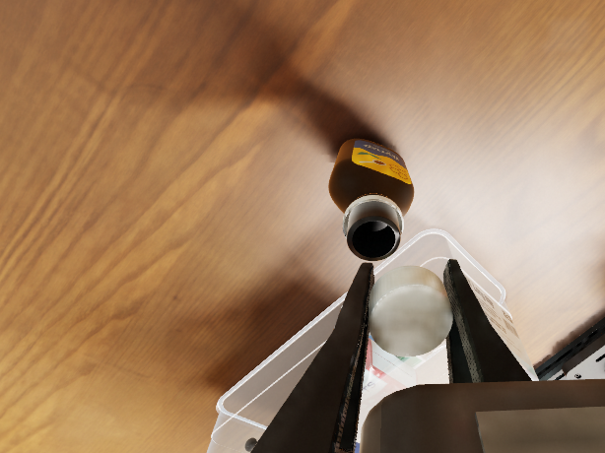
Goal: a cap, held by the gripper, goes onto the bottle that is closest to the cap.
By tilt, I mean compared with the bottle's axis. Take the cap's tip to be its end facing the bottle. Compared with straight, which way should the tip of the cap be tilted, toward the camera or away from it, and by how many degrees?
Toward the camera, 11°

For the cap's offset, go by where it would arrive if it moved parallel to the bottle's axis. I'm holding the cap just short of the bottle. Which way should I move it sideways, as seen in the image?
Left.

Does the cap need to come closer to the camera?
Yes.

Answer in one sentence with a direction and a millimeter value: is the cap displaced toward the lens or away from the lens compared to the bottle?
It is displaced 10 mm away from the lens.
